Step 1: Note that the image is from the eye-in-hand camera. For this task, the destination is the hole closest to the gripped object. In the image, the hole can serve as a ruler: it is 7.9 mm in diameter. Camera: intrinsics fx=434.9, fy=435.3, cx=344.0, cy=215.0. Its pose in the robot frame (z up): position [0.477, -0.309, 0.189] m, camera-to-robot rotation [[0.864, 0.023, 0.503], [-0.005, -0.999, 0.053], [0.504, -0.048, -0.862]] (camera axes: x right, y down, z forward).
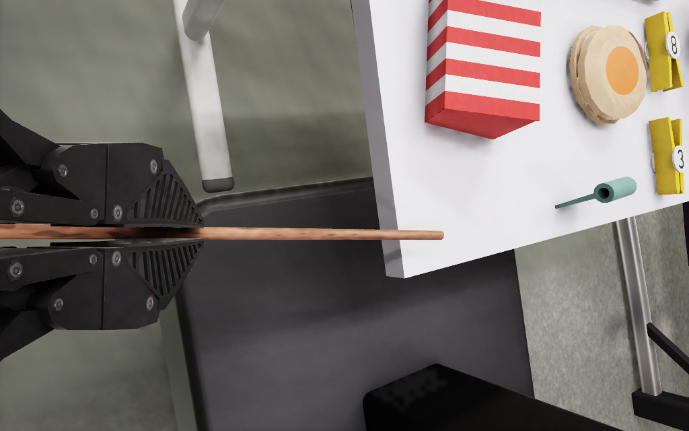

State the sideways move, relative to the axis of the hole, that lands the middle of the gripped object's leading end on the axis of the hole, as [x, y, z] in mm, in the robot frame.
[0.7, -3.1, 5.1]
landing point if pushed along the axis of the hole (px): x=595, y=189
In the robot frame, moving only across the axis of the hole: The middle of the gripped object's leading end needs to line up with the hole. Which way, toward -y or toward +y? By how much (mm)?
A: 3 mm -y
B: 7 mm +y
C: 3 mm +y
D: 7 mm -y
A
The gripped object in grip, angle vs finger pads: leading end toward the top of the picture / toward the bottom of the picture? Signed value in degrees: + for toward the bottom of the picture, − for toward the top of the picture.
-0.1
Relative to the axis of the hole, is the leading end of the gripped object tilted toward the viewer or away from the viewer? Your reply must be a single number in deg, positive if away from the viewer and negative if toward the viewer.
-11.8
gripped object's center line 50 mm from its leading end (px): x=356, y=234
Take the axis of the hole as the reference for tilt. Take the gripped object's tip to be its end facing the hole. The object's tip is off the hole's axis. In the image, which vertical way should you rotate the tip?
Up
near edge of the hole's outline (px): x=609, y=191
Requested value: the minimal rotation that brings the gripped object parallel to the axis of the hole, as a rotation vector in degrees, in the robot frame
[-3, 14, 13]
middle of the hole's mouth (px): x=603, y=193
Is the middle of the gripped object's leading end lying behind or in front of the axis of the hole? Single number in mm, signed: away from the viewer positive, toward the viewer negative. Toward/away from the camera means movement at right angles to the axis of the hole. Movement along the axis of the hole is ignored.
+4
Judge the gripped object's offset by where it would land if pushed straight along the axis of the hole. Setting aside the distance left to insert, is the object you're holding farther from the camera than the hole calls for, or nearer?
Farther
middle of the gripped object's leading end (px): x=442, y=235
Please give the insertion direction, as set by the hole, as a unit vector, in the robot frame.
[0.98, 0.22, 0.00]
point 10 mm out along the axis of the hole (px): x=596, y=195
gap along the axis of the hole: 155 mm
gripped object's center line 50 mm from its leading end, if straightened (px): x=369, y=256
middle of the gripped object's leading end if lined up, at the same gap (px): x=449, y=240
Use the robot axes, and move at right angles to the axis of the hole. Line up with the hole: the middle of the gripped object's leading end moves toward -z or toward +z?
+z
